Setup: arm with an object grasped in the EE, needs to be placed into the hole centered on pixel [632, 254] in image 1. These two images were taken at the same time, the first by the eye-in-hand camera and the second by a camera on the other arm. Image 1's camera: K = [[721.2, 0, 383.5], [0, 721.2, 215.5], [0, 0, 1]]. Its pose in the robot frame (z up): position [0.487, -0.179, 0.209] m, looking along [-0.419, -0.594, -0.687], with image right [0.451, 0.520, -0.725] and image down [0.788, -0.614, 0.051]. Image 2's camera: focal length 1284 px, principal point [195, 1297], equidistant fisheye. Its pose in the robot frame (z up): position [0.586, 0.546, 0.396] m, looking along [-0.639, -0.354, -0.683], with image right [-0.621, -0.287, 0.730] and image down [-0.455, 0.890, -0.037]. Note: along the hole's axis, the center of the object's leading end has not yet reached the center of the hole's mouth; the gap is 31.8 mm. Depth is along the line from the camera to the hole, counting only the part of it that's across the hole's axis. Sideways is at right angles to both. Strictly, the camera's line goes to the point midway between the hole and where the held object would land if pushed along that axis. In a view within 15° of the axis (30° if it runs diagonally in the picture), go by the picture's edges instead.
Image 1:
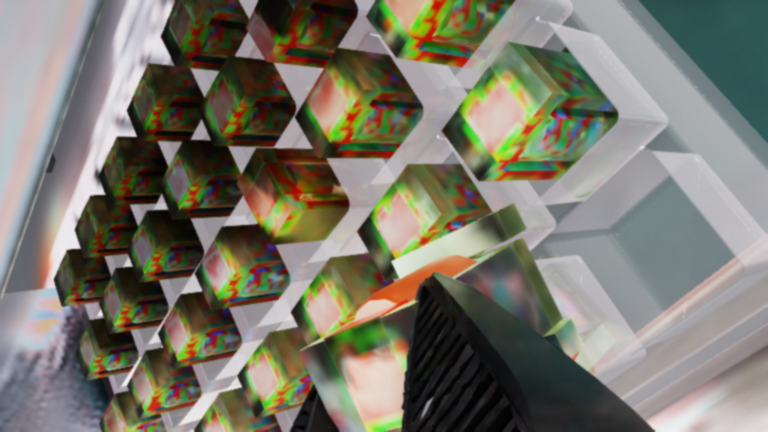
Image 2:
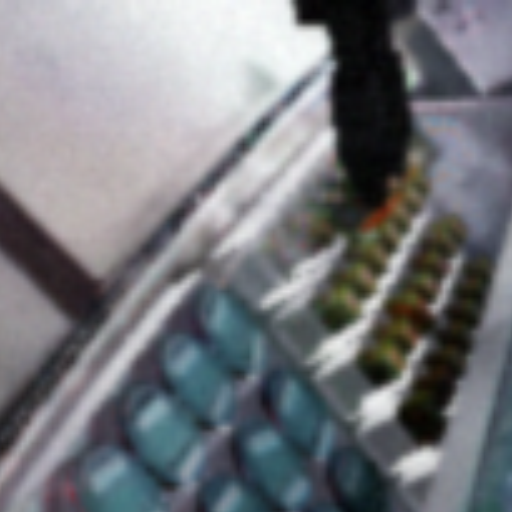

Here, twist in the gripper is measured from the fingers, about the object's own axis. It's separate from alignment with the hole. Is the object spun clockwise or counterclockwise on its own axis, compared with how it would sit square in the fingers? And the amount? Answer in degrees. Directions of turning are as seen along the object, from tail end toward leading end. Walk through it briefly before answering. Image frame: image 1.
Across its leading end, its midline runs from [473, 230] to [530, 346]
Square in the fingers, that would run from [462, 238] to [543, 340]
So it's rolled about 15° clockwise
Answer: clockwise, 15 degrees

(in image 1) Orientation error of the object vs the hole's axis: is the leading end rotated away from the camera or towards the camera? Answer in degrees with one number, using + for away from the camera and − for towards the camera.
7

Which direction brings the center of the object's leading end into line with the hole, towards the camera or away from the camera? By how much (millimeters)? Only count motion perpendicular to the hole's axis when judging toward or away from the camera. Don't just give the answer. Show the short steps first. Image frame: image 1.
Image 1: leading end at [502, 288], hole at [632, 254]
Image 2: leading end at [337, 234], hole at [286, 258]
Let g be the gap along the axis, d the offset away from image 1's camera, and s the offset downward in image 1
s ≈ 2.3 mm
In image 1 it looks 30.9 mm out along the axis: 0.47 g + 0.88 d - 0.01 s = 30.9
In image 2 it looks 36.4 mm out along the axis: 0.92 g + 0.39 d + 0.11 s = 36.4
Solving: g = 31.5 mm, d = 18.3 mm
Answer: towards, 18.3 mm

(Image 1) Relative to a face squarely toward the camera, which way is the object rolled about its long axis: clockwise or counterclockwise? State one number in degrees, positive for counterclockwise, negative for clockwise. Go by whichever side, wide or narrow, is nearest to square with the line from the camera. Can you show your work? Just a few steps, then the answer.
Across its leading end, its midline runs from [473, 230] to [530, 346]
Square to the camera, that would run from [464, 236] to [540, 342]
So it's rolled about 11° clockwise
Answer: -11

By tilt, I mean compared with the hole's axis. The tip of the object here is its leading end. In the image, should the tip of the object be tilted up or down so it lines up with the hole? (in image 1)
down

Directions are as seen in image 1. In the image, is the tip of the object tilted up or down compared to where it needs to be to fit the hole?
up

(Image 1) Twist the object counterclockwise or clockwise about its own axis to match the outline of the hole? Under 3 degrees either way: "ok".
counterclockwise

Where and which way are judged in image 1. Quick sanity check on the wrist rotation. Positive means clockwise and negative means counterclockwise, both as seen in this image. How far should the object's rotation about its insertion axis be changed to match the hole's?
-17°
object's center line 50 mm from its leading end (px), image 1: [380, 373]
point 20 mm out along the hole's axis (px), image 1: [591, 261]
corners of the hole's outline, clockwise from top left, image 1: [538, 237], [643, 141], [750, 274], [622, 362]
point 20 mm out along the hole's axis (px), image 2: [311, 244]
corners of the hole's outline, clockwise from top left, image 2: [274, 225], [312, 271], [298, 292], [258, 245]
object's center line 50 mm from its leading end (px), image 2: [387, 185]
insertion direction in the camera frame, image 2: [-0.73, 0.04, 0.68]
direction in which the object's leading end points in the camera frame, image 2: [-0.55, 0.14, 0.82]
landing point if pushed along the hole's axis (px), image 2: [298, 256]
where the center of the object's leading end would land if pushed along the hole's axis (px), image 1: [573, 274]

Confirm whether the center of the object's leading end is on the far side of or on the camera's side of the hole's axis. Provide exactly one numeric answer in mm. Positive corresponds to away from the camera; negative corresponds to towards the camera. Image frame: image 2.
18.0

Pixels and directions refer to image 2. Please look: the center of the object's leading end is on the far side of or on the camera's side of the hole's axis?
far side
